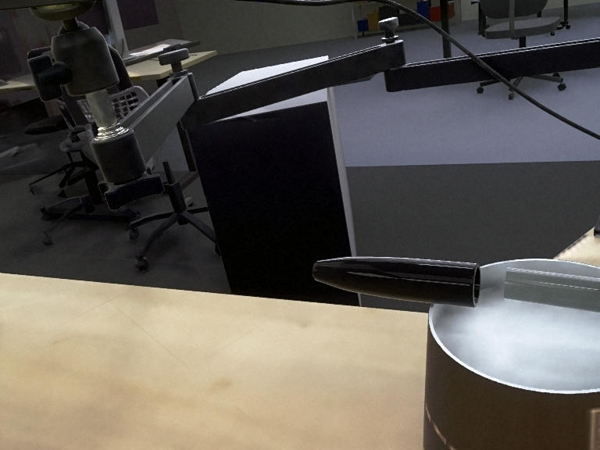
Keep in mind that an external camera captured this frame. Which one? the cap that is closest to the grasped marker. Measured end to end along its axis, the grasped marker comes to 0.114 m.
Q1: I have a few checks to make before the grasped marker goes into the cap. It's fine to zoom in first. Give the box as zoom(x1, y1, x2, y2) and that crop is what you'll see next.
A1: zoom(430, 200, 600, 370)
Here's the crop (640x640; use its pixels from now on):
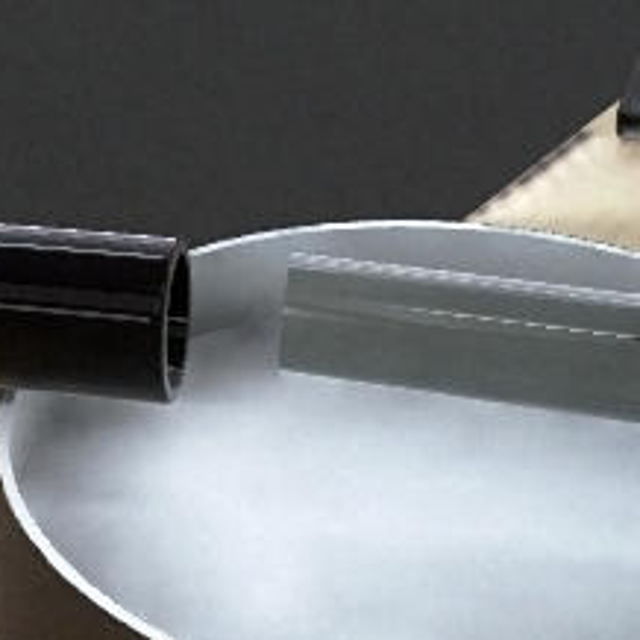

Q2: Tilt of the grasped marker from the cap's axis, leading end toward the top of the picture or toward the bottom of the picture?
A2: up

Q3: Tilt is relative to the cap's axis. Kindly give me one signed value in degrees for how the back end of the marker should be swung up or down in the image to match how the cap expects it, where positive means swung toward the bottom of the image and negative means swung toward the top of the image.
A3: -3°

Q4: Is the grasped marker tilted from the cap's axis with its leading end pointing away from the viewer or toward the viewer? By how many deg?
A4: toward, 3 degrees

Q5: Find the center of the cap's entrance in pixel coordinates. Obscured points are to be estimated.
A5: [177, 320]

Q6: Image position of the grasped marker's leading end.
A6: [286, 310]

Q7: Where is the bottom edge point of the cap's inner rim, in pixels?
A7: [173, 390]

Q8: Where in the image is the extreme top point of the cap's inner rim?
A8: [182, 251]

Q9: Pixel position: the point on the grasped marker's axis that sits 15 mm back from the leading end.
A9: [511, 341]

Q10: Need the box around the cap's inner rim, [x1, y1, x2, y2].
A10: [166, 252, 189, 389]

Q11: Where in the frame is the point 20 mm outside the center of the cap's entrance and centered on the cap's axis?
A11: [469, 347]

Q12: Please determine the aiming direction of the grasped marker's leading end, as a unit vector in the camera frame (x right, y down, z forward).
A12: [-0.91, -0.10, 0.41]

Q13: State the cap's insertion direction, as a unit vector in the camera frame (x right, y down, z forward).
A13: [-0.89, -0.05, 0.45]

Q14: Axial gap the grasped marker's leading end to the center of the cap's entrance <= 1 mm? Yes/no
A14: no

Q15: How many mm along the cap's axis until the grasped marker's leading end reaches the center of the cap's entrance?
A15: 8 mm

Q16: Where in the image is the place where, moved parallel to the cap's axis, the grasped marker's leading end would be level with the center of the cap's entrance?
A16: [177, 301]
